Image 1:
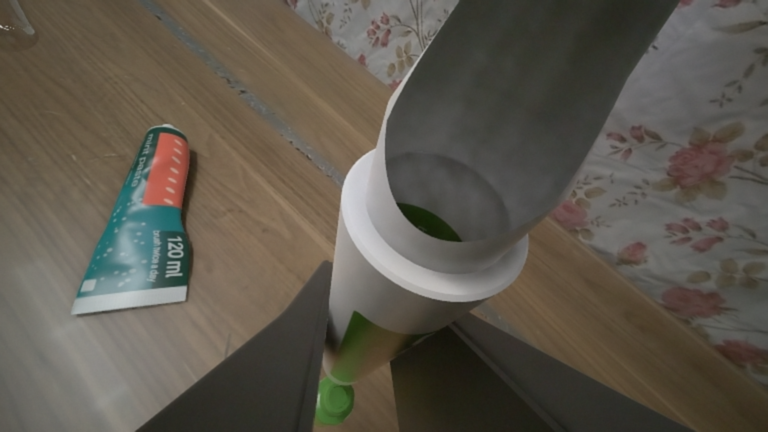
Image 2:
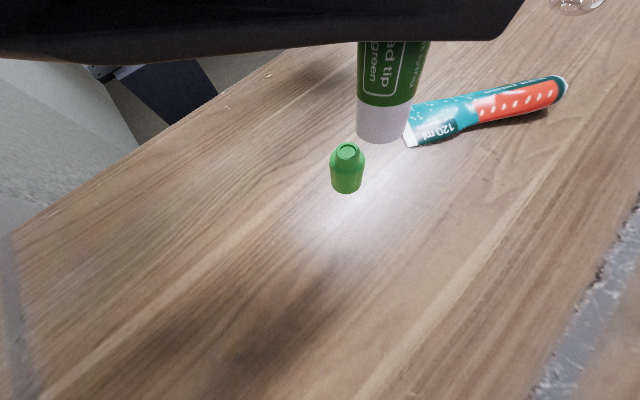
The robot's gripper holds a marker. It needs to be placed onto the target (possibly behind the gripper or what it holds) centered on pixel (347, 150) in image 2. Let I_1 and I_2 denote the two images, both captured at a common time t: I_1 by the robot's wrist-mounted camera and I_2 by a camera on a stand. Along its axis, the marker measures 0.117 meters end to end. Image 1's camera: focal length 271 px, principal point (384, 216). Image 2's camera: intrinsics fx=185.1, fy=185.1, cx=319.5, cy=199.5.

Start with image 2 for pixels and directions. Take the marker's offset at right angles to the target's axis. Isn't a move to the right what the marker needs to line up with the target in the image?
No
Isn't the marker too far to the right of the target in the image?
Yes
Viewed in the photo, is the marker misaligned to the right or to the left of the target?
Right
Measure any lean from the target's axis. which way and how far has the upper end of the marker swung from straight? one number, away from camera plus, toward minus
+8.3°
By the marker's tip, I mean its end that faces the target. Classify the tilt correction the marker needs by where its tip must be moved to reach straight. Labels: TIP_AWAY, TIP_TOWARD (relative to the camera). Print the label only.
TIP_AWAY
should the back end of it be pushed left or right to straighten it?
right
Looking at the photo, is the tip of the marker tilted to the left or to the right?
To the right.
